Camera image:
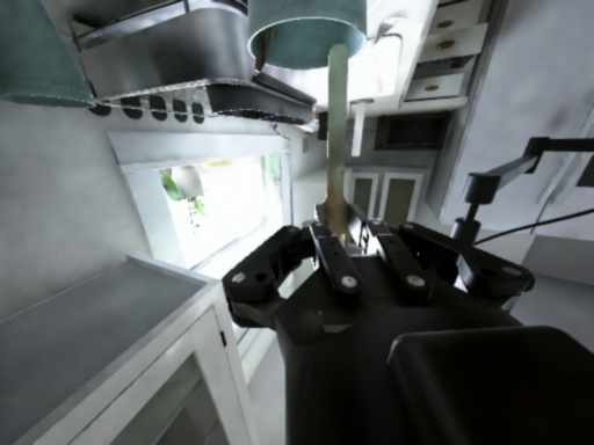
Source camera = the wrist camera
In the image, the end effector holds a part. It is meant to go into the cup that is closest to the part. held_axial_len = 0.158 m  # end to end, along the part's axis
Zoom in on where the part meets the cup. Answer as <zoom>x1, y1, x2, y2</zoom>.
<zoom>190, 0, 520, 330</zoom>
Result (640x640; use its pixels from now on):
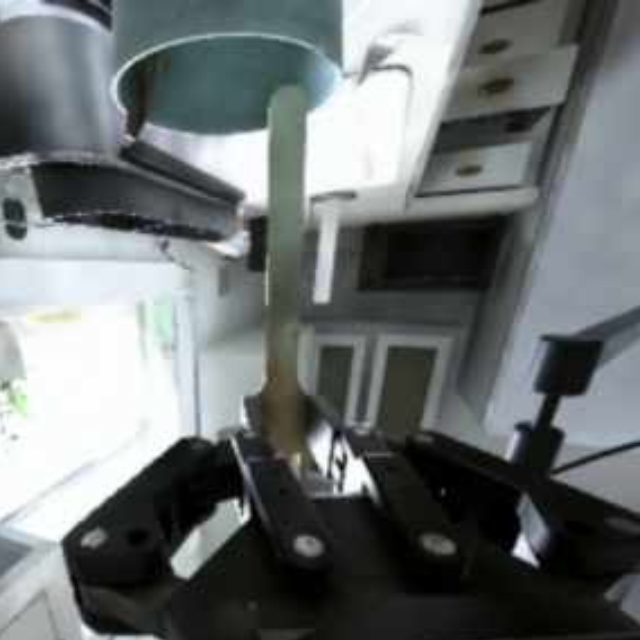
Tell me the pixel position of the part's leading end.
(288, 86)
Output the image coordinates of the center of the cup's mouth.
(225, 98)
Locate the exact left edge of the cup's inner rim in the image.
(122, 106)
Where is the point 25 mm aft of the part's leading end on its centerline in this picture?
(286, 164)
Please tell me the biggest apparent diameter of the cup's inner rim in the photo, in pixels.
221
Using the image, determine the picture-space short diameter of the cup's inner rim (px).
98
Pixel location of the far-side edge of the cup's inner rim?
(231, 134)
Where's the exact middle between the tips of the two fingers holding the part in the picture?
(280, 415)
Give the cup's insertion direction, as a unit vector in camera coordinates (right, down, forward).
[-0.02, -0.92, -0.39]
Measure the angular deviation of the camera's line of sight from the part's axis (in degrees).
64.0
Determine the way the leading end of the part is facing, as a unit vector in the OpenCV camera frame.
[-0.03, -0.96, -0.28]
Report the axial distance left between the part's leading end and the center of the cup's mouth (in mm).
1.7
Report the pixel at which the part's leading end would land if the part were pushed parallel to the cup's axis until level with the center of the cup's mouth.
(288, 80)
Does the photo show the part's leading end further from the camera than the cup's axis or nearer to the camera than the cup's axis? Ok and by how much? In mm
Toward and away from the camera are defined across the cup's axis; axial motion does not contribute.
10.8 mm nearer
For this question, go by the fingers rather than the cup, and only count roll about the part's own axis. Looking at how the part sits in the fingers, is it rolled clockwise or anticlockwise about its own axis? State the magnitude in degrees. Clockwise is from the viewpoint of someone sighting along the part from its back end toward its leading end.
Can't tell exactly from this view: somewhere between 16.0 deg clockwise and 11.0 deg anticlockwise. I'd look again from closer, or from another side.
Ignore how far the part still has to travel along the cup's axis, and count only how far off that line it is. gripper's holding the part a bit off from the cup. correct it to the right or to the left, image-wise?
to the left
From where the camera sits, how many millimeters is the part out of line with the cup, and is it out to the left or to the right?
23.9 mm, to the right
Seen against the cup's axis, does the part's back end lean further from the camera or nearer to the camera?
nearer
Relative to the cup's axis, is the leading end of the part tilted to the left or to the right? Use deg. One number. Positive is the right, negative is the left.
-1.3
